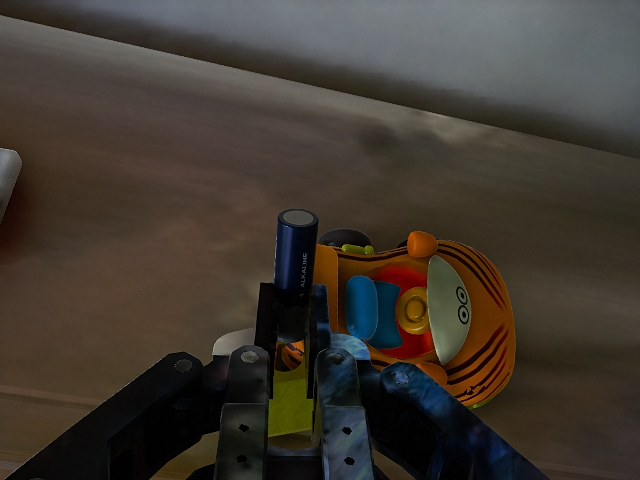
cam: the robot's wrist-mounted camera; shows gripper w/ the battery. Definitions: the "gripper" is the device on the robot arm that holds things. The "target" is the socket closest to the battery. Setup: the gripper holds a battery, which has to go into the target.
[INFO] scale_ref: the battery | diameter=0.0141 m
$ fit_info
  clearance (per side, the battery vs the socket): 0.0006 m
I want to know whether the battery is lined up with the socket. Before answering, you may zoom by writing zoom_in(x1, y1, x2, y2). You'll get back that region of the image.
zoom_in(160, 200, 410, 450)
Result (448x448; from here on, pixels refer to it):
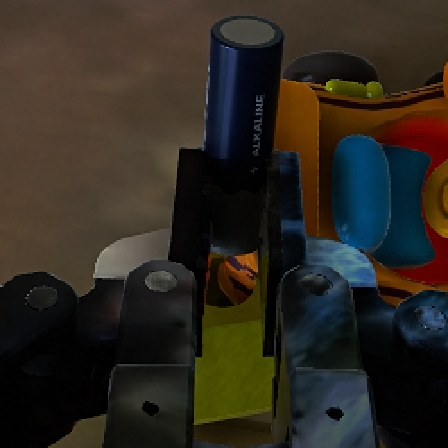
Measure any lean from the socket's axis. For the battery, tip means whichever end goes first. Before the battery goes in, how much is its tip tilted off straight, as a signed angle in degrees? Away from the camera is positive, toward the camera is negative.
-8°
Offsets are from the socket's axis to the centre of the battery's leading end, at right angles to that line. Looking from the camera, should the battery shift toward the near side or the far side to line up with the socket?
Far side
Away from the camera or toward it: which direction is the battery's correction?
Away from the camera.
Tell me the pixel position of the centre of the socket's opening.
[222, 281]
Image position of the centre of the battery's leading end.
[231, 240]
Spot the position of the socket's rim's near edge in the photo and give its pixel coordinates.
[221, 307]
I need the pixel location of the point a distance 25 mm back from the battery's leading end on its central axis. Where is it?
[239, 142]
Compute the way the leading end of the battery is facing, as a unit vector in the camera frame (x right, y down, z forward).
[-0.09, 0.86, 0.50]
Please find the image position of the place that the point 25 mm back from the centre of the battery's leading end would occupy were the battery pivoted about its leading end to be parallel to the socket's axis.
[236, 153]
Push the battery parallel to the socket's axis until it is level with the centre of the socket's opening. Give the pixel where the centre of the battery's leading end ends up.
[227, 317]
